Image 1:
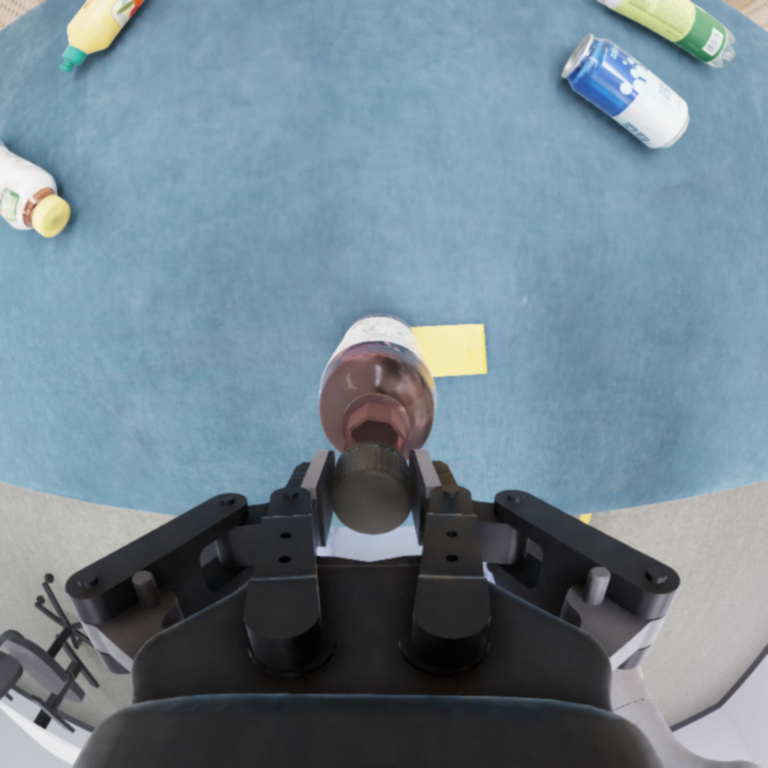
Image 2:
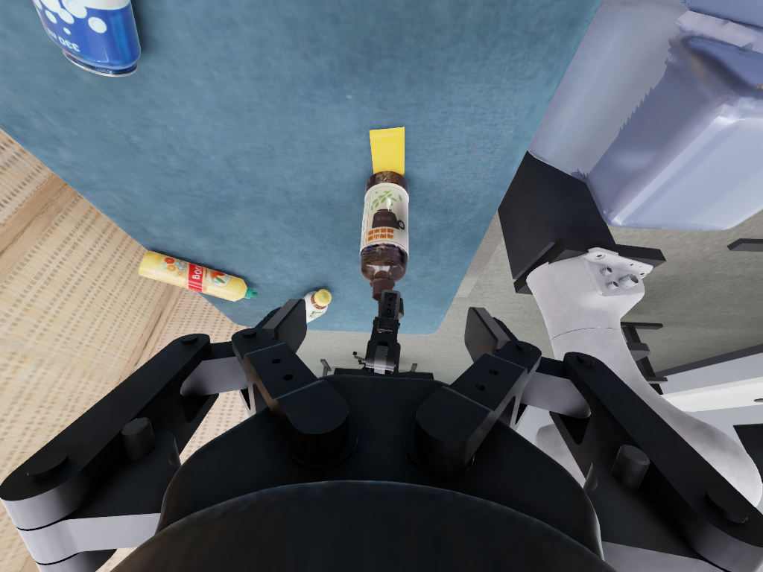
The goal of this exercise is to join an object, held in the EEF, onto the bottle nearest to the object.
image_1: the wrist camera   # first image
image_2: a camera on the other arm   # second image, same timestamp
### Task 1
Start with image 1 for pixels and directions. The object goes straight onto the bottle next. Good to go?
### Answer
Not yet. Swing the object's tail end 4° to the near side, pivoting on its leading end. Move the object 10.8 mm to the near side. Then slide it straight on.
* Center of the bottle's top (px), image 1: (374, 445)
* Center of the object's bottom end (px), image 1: (372, 475)
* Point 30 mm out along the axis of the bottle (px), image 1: (372, 483)
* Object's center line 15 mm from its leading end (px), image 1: (371, 497)
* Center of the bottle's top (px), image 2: (381, 297)
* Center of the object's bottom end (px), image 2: (390, 301)
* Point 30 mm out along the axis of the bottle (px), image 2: (380, 320)
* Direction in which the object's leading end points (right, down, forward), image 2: [-0.03, -0.86, 0.50]
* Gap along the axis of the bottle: 4.8 mm
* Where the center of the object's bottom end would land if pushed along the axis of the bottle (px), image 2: (390, 297)
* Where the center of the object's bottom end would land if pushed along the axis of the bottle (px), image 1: (372, 469)
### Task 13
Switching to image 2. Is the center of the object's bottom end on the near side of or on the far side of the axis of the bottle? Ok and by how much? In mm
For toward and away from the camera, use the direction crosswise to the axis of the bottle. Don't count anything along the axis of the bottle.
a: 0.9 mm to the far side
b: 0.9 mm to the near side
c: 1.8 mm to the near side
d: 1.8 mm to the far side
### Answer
a
